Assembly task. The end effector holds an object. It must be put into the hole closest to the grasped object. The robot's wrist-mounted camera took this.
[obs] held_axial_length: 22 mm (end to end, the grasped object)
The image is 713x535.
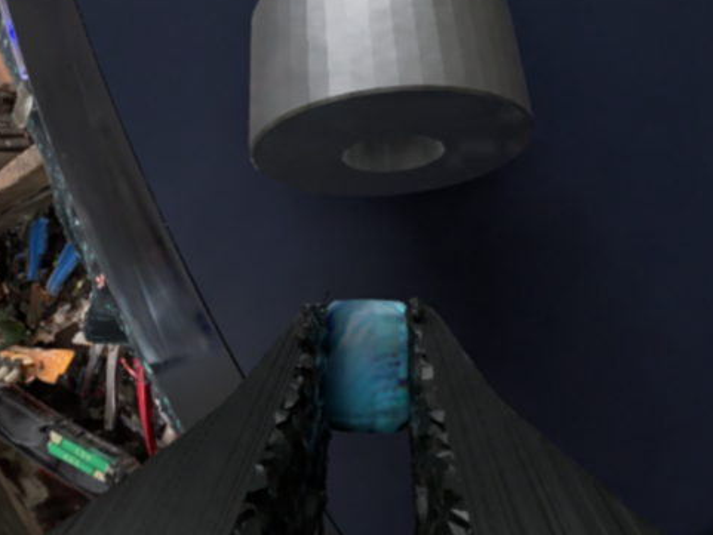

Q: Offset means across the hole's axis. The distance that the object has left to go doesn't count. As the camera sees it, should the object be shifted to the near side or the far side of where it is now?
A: the far side
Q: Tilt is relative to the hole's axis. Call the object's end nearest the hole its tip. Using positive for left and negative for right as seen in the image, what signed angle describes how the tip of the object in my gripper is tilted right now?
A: -5°
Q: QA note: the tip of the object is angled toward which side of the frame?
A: Right
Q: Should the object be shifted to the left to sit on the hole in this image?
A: No
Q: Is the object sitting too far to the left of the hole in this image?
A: Yes
